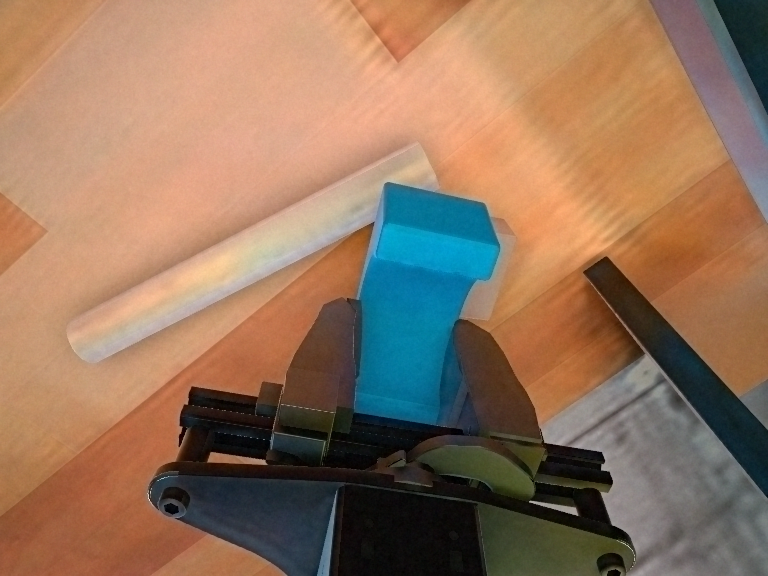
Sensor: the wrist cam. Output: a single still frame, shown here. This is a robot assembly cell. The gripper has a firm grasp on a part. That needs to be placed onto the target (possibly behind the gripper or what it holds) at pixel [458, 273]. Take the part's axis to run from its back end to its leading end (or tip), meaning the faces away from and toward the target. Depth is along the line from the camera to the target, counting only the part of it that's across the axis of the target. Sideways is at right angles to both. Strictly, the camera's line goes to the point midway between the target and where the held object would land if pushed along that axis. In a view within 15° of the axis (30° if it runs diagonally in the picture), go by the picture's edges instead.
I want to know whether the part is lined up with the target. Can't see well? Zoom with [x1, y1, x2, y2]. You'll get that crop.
[230, 50, 630, 450]
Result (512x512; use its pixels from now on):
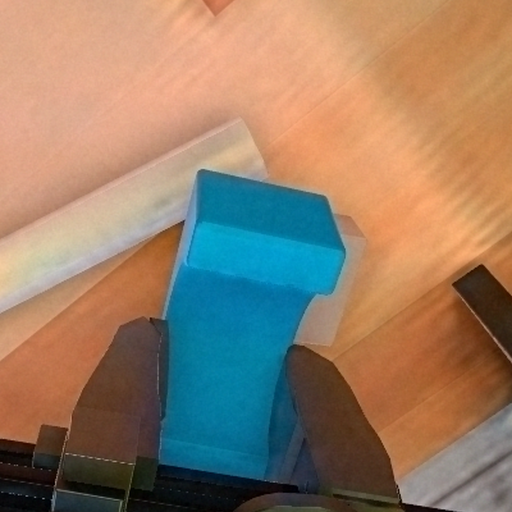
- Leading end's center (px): (230, 300)
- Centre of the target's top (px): (292, 286)
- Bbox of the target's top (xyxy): [218, 218, 369, 347]
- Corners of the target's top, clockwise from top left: (247, 218), (369, 236), (333, 347), (218, 333)
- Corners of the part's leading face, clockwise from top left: (197, 165), (328, 194), (257, 416), (143, 394)
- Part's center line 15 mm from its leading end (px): (232, 334)
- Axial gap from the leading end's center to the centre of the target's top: 3.1 mm
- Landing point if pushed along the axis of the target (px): (228, 294)

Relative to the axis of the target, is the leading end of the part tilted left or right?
Right

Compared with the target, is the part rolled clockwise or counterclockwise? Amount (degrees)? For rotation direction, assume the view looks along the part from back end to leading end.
1° clockwise

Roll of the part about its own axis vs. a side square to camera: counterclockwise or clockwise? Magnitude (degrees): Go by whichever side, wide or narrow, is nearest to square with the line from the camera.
17° clockwise

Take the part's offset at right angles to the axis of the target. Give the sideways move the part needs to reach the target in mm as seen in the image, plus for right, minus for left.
+14.7 mm

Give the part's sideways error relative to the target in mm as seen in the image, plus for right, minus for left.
-14.7 mm
